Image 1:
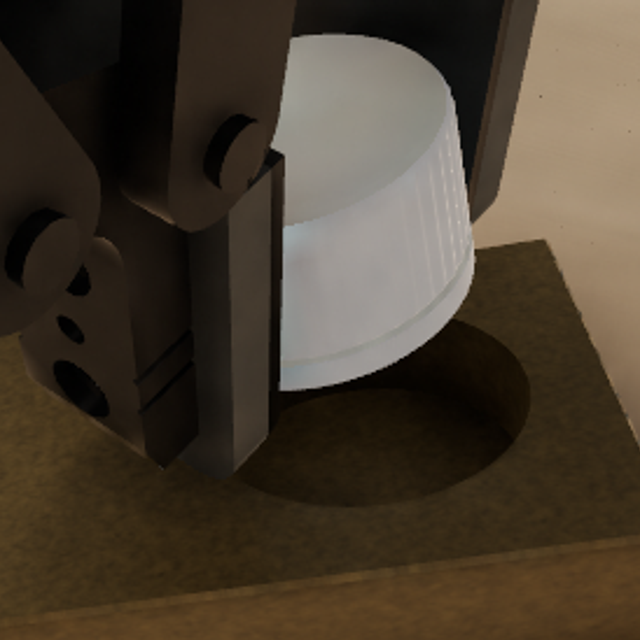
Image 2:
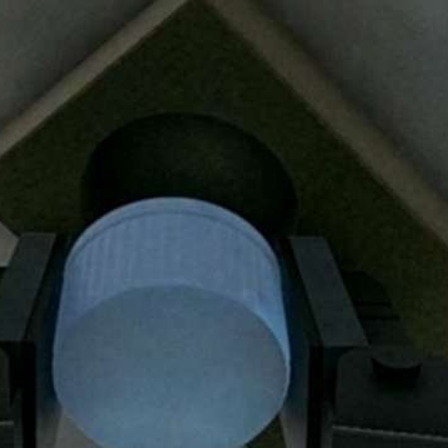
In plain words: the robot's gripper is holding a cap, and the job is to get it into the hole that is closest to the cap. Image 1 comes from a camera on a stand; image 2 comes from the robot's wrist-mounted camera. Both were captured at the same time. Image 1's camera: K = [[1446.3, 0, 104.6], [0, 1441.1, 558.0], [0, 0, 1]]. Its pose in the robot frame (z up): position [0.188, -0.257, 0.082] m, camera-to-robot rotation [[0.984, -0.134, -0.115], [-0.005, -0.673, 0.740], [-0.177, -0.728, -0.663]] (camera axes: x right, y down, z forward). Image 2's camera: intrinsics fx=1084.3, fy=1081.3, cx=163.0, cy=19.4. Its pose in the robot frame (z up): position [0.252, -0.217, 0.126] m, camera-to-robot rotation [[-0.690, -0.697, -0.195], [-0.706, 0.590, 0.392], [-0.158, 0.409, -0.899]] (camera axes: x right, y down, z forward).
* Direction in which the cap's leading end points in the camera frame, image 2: [0.01, -0.41, 0.91]
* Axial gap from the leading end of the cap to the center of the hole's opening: 12.1 mm
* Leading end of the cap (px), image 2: x=171, y=288
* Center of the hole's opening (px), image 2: x=186, y=208
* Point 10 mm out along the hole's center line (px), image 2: x=176, y=249
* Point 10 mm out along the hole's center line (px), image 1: x=355, y=316
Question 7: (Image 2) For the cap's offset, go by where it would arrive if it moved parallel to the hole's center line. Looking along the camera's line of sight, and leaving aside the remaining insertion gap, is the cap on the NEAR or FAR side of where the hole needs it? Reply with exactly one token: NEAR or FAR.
FAR
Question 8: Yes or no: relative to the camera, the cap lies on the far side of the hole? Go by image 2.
Yes
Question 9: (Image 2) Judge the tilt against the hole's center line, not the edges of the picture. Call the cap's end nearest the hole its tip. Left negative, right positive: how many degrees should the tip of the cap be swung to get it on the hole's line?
8.1°
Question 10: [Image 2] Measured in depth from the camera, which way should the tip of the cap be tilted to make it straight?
Toward the camera
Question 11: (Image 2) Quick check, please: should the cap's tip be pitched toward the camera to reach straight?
Yes
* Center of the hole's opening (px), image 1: x=361, y=400
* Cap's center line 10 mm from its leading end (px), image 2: x=171, y=337
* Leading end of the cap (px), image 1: x=312, y=281
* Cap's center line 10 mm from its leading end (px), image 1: x=294, y=197
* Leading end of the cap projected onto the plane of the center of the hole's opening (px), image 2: x=184, y=237
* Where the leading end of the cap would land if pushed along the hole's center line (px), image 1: x=322, y=382
